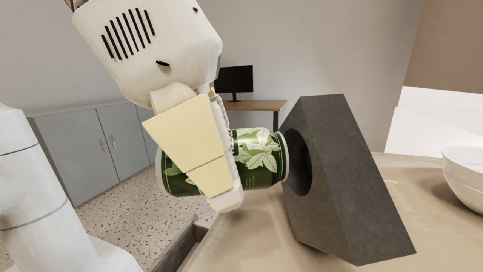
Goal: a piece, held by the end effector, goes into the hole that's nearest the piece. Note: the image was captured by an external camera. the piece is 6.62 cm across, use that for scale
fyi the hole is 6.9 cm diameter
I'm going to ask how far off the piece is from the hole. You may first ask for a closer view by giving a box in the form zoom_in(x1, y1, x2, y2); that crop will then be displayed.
zoom_in(130, 52, 350, 272)
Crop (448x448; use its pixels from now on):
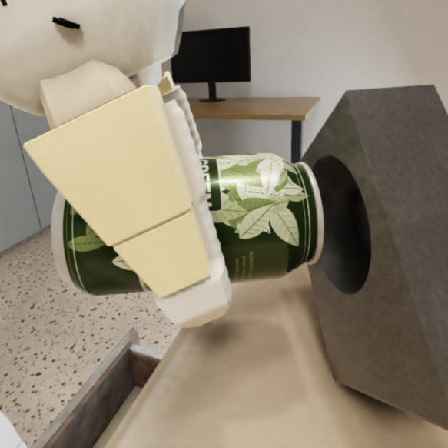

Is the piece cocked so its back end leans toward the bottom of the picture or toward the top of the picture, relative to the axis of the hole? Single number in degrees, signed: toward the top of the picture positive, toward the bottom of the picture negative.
+2

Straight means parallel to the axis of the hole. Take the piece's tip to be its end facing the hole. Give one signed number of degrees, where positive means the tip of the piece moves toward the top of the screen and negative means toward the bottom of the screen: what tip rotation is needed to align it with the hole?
2
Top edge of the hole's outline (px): (321, 157)
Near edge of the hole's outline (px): (368, 220)
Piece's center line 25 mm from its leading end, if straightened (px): (260, 217)
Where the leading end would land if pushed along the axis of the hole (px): (322, 210)
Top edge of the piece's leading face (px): (300, 162)
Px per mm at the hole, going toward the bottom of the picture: 2.0
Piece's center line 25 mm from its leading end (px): (260, 215)

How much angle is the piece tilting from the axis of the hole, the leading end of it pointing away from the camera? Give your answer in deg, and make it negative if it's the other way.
-3
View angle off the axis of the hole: 66°
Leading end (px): (305, 212)
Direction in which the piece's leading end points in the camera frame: [0.99, -0.06, 0.08]

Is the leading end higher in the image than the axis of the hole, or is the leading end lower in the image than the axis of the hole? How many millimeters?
7 mm higher

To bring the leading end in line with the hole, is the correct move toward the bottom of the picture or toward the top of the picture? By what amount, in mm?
7 mm down
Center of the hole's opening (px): (332, 222)

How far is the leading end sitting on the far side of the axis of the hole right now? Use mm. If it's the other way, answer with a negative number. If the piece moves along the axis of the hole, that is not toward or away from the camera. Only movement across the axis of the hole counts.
+11

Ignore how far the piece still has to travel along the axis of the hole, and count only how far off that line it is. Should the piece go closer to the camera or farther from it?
Closer
